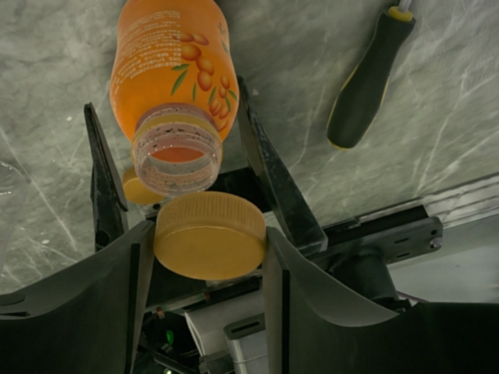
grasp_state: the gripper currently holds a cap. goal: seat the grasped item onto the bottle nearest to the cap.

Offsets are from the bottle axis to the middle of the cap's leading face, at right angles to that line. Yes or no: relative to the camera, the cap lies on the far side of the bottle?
No

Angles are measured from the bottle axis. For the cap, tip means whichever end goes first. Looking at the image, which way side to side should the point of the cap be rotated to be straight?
Left

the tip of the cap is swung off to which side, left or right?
right

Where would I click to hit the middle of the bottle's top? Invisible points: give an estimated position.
(178, 173)

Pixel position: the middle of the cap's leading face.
(211, 225)

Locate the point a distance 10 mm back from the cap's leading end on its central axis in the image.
(210, 248)

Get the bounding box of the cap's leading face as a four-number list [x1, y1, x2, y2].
[157, 191, 265, 253]

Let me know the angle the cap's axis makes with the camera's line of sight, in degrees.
55°

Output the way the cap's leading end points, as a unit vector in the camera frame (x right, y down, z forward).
[0.00, -0.76, 0.65]

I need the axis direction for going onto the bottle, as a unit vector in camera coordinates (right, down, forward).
[-0.14, -0.77, 0.62]

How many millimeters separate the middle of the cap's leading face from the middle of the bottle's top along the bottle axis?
31 mm

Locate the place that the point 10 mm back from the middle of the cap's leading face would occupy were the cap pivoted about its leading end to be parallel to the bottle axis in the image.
(214, 248)

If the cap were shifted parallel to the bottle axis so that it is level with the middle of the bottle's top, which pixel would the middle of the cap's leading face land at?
(206, 164)
